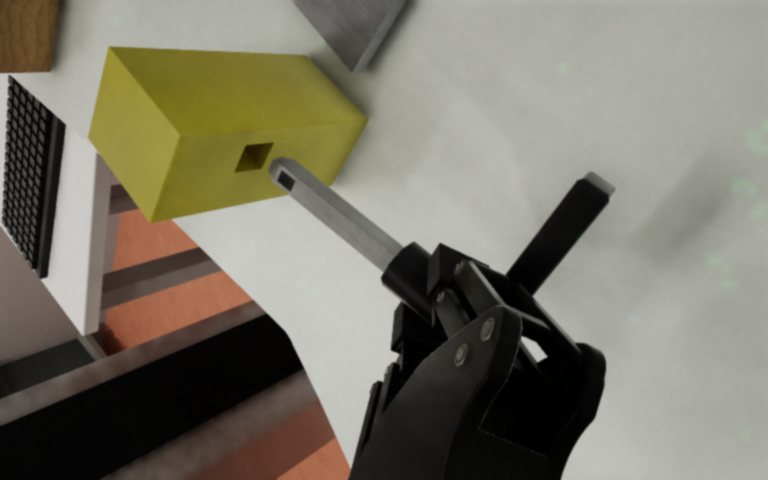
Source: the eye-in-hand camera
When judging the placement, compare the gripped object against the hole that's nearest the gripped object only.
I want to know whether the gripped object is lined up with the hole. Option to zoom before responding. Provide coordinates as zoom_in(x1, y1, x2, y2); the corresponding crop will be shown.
zoom_in(200, 30, 380, 210)
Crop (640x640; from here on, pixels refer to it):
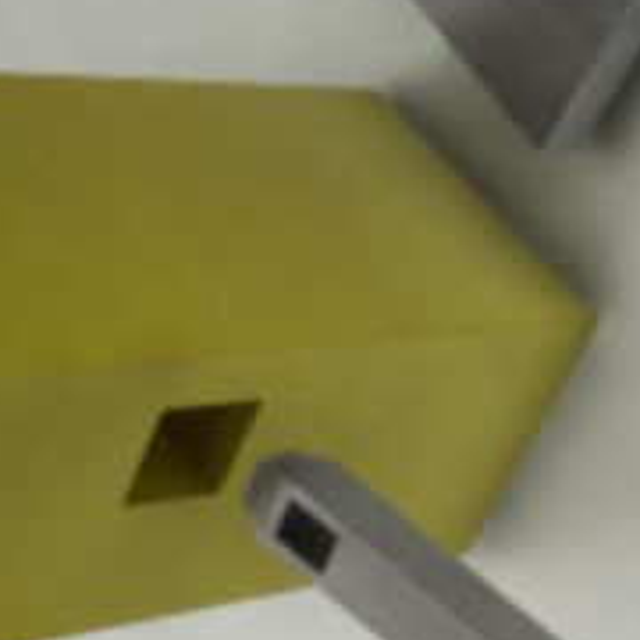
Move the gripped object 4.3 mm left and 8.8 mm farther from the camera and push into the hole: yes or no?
No. Swing the gripped object's back end 9 deg left and 4 deg closer to the camera, pivoting on its leading end. Then make that move, and guide it straight in.
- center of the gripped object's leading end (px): (265, 474)
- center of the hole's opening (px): (192, 453)
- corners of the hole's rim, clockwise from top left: (162, 410), (263, 399), (219, 493), (120, 508)
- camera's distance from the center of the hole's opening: 22.6 cm
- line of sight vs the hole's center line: 57 deg
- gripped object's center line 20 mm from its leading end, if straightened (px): (383, 610)
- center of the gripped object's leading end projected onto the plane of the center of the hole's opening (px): (192, 390)
